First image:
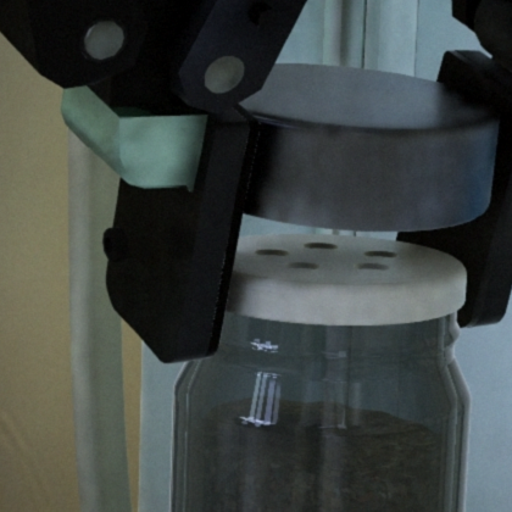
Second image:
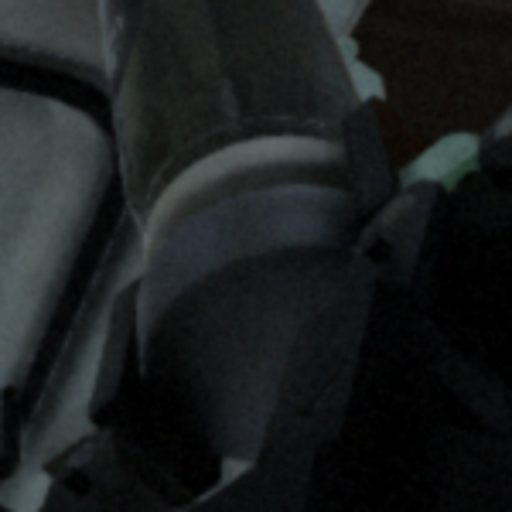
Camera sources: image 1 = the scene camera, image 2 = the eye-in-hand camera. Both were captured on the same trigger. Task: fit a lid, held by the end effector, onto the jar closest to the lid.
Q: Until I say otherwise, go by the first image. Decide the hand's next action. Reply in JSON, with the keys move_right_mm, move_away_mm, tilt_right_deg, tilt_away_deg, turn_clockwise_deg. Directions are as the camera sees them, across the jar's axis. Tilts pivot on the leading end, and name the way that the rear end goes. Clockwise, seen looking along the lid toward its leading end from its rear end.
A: {"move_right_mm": -0.5, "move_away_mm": -0.1, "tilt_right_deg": -3, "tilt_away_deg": 5, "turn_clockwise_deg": 0}
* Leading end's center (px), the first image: [336, 190]
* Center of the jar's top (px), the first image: [329, 256]
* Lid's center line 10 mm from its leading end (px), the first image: [342, 121]
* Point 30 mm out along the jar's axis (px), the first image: [338, 45]
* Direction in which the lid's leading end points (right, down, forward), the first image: [-0.11, 0.96, 0.27]
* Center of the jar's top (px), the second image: [275, 256]
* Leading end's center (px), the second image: [283, 300]
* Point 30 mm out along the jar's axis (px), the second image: [317, 403]
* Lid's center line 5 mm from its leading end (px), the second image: [288, 323]
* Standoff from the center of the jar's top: 9.5 mm
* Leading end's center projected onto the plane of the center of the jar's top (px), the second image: [271, 257]
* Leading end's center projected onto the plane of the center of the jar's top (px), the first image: [333, 256]
